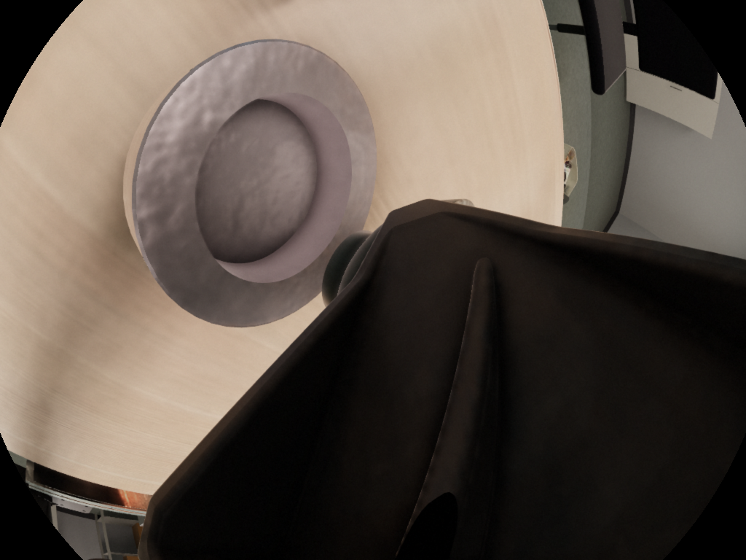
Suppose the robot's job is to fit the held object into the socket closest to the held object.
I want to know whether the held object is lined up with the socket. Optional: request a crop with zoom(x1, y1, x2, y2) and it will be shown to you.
zoom(100, 10, 520, 430)
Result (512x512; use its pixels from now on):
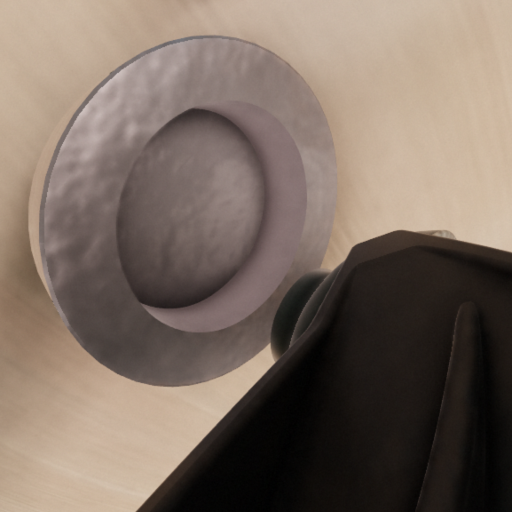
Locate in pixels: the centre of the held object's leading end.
(309, 321)
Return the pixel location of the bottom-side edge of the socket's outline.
(189, 331)
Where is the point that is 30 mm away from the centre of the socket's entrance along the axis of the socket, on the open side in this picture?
(316, 243)
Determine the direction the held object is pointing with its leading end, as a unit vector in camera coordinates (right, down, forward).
[-0.79, -0.37, 0.48]
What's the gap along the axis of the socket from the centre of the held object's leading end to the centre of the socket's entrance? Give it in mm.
17.0 mm
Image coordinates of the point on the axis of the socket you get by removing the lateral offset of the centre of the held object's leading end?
(273, 231)
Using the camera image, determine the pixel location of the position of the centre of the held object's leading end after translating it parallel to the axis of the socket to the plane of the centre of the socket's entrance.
(271, 303)
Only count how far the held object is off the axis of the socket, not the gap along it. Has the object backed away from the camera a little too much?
Yes
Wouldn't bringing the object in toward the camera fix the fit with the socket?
Yes
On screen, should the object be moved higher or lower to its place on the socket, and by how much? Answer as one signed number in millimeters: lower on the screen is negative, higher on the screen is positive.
+19.0 mm
